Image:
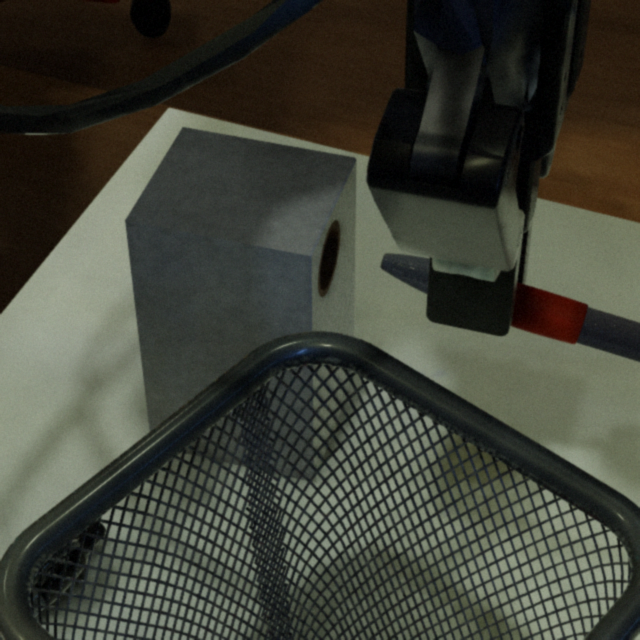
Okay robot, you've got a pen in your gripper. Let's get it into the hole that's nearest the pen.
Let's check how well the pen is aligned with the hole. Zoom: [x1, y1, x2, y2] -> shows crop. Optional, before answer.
[290, 150, 470, 330]
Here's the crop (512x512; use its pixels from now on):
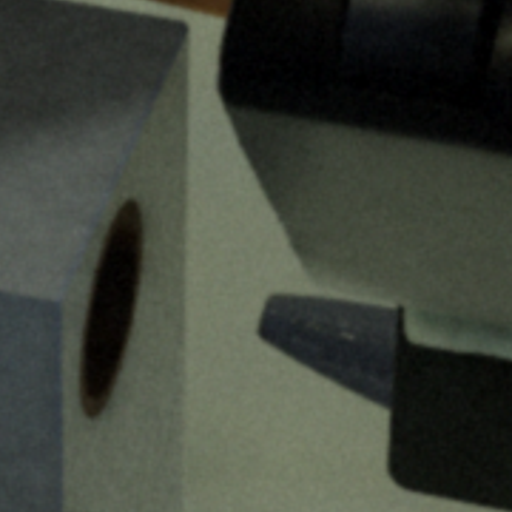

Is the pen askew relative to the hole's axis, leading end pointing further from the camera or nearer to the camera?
nearer

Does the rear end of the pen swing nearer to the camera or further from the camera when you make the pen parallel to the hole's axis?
nearer

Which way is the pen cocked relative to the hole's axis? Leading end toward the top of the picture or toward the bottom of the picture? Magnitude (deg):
7° up

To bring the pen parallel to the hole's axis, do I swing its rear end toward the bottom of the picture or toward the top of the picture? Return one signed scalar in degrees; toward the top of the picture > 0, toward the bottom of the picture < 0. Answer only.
7

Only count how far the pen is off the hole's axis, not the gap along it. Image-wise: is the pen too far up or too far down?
Too far up

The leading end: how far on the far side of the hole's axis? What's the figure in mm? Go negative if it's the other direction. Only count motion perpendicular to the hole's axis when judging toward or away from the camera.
6

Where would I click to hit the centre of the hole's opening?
(111, 309)

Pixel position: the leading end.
(263, 314)

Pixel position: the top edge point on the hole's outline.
(129, 218)

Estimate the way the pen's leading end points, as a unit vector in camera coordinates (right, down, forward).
[-0.95, -0.31, 0.11]

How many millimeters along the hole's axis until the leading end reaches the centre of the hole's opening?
13 mm

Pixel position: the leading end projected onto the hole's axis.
(247, 335)

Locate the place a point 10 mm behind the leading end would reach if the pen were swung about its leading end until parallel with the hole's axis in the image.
(368, 334)
